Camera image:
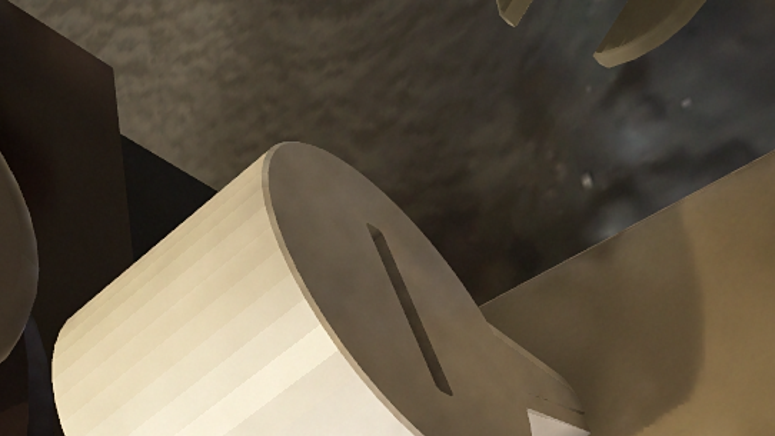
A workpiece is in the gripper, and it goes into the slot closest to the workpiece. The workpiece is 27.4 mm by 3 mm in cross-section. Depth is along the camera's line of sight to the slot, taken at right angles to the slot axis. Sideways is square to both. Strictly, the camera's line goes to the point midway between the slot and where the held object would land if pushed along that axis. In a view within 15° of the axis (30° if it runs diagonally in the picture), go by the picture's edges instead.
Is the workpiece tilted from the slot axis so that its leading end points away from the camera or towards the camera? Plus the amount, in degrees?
Towards, 19°
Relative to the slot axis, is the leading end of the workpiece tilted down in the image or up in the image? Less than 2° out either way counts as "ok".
Down
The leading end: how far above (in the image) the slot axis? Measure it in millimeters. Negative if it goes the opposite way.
14.6
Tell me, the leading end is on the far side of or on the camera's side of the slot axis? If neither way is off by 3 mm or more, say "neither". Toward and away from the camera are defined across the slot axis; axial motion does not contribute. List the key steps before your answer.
Leading end at [552, 41], slot at [408, 306]
Gap along the axis ≈ 36.3 mm
Pushed straight in, it lands at [311, 233]
Its miss has a component of 32.2 px towards the camera
Scale that way ≈ 2.64 px/mm
Offset = 32.2 / 2.64 = 12.2 mm
So: Camera's side
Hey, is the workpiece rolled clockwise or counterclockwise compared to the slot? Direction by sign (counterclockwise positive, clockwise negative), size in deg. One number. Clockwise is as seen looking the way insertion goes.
2
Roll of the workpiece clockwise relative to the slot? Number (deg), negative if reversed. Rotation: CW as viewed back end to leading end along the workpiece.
-2
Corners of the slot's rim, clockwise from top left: [364, 220], [381, 231], [454, 397], [437, 389]
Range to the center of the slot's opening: 17.9 cm
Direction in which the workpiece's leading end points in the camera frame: [-0.53, 0.84, 0.10]
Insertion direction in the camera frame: [-0.75, 0.54, 0.39]
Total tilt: 27°
